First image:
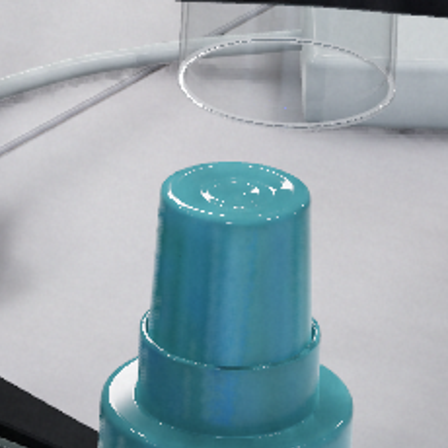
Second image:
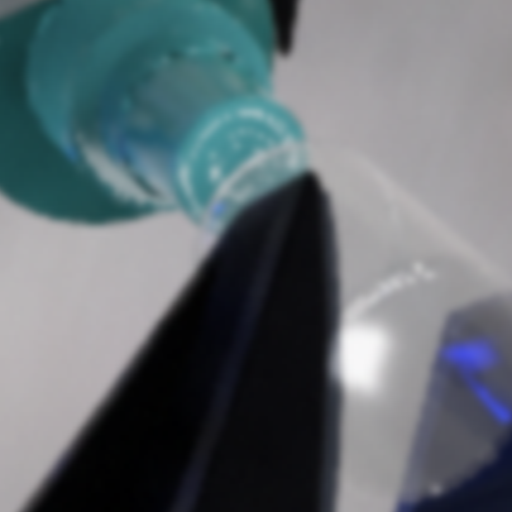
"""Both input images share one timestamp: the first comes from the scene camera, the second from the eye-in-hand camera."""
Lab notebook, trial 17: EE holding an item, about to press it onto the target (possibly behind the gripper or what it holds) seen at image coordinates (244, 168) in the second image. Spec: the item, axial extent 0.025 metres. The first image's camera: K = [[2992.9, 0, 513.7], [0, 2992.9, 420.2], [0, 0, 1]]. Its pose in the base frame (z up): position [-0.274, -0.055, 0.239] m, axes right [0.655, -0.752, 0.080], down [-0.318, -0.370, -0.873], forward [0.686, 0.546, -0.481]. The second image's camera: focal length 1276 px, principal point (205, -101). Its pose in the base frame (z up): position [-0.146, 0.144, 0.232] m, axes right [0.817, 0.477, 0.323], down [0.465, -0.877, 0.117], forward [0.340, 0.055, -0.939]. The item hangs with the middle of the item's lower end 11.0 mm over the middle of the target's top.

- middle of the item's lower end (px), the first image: (286, 84)
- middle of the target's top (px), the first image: (236, 189)
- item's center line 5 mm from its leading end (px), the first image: (289, 35)
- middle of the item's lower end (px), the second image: (298, 248)
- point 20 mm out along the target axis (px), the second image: (327, 243)
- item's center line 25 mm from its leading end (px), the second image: (426, 381)
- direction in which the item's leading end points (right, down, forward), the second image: [-0.30, -0.13, 0.94]
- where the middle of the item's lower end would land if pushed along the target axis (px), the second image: (255, 207)
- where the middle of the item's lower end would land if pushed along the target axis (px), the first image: (281, 190)
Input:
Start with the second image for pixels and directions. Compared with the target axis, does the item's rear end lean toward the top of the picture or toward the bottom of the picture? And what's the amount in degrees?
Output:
down, 1 degree
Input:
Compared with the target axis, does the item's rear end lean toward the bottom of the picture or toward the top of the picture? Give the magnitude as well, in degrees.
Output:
down, 1 degree
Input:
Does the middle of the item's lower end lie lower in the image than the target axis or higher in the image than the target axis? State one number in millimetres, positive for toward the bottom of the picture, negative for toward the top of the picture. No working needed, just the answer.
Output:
4.2
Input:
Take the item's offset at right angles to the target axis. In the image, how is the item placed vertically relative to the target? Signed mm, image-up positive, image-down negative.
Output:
-4.2 mm
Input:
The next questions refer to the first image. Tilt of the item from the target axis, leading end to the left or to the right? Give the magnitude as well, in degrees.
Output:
0 degrees
